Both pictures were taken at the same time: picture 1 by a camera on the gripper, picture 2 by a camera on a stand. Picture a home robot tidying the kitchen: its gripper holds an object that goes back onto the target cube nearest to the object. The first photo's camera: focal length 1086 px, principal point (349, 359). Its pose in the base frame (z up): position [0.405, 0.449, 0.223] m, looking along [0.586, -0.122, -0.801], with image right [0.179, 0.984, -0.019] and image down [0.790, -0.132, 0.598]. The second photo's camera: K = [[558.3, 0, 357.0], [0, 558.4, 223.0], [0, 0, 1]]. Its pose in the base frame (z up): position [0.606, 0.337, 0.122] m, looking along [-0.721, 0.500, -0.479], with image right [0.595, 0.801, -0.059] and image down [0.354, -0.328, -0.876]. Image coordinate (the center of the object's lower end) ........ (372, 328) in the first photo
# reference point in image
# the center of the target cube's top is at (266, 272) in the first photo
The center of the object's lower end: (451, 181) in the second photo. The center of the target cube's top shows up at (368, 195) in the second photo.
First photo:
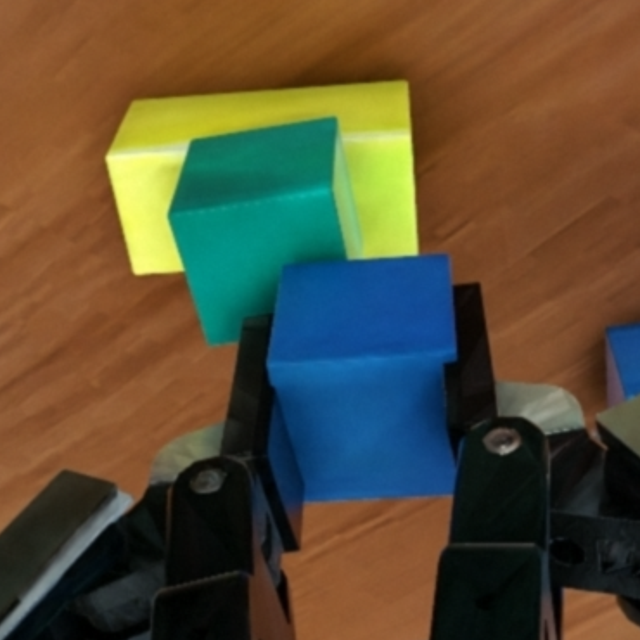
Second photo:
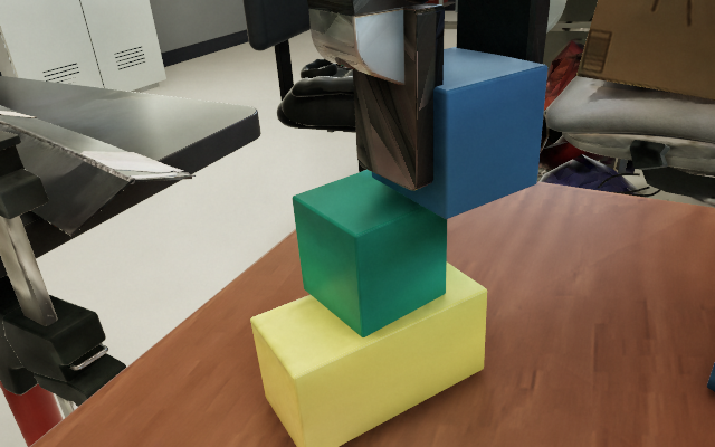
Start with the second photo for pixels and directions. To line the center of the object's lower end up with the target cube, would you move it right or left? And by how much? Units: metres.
0.0211 m left

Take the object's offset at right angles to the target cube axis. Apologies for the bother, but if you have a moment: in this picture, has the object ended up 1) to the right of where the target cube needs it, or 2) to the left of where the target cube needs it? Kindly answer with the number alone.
1

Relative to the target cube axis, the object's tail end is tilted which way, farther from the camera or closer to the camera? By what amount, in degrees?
0°

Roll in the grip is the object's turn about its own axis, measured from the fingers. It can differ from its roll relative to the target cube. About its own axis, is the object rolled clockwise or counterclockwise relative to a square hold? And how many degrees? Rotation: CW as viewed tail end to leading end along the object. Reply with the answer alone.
6° clockwise

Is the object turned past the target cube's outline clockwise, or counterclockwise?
clockwise
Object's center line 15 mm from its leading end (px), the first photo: (371, 379)
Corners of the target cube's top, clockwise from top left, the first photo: (164, 214), (333, 188), (362, 327), (207, 348)
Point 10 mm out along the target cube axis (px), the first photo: (262, 304)
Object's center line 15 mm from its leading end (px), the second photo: (452, 124)
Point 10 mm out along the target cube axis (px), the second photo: (366, 159)
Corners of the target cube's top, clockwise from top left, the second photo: (289, 195), (377, 164), (449, 196), (355, 236)
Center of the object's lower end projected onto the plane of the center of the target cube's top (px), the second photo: (451, 192)
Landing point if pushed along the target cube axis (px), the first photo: (372, 318)
